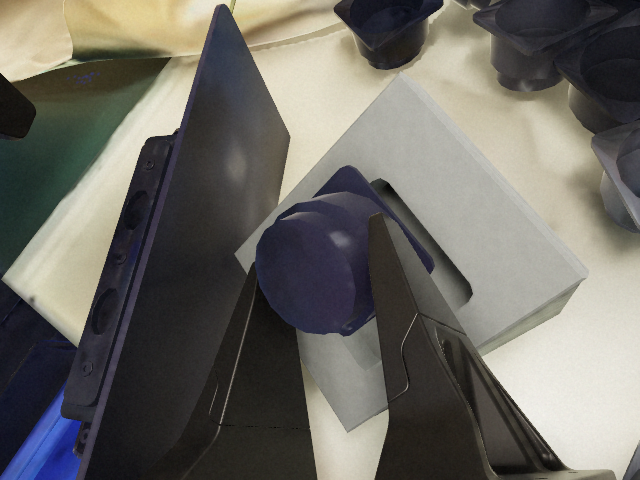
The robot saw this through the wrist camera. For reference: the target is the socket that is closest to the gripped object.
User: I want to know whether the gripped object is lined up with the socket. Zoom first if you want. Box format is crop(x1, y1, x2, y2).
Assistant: crop(140, 30, 530, 420)
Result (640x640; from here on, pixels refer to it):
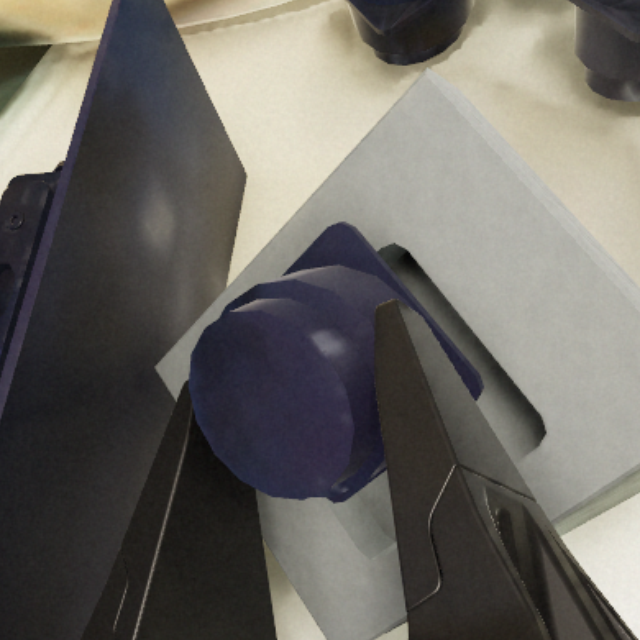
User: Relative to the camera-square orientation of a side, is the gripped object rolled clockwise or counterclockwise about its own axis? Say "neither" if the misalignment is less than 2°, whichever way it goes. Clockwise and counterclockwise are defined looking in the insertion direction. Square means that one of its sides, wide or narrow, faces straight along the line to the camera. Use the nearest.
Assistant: counterclockwise
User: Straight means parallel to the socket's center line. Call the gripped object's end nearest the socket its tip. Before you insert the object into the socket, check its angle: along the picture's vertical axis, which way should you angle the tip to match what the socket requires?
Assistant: Down
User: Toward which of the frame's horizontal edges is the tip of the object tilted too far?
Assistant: Toward the top edge
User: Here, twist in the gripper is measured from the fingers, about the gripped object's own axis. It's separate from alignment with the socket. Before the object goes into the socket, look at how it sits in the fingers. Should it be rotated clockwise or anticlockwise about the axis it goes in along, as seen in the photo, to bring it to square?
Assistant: It should be rotated clockwise.
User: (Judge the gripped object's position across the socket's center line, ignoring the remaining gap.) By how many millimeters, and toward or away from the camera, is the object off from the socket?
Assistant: 4 mm away from the camera.
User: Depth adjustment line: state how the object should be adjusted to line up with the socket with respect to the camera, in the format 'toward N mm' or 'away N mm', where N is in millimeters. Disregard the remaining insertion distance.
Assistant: toward 4 mm
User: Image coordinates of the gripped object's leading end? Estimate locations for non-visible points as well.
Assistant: (341, 366)
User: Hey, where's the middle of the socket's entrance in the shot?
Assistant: (382, 404)
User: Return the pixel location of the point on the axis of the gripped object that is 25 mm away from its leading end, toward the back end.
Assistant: (278, 399)
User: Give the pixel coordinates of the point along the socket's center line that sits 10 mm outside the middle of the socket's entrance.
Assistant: (359, 411)
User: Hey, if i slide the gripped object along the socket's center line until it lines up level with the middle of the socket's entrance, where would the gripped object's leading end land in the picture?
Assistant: (352, 364)
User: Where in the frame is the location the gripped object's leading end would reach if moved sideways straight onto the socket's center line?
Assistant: (371, 408)
